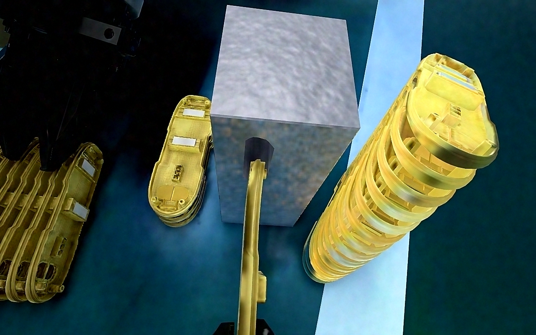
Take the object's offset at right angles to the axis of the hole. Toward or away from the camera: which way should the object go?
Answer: Away from the camera
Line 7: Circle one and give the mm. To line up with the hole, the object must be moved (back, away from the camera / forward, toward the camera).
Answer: Back, away from the camera, 3 mm
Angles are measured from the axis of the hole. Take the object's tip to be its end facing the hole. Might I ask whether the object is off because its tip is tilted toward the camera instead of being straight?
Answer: Yes
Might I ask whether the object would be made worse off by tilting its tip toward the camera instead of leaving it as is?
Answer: Yes
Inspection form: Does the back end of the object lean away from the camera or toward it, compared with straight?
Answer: The back end leans 12° away from the camera.
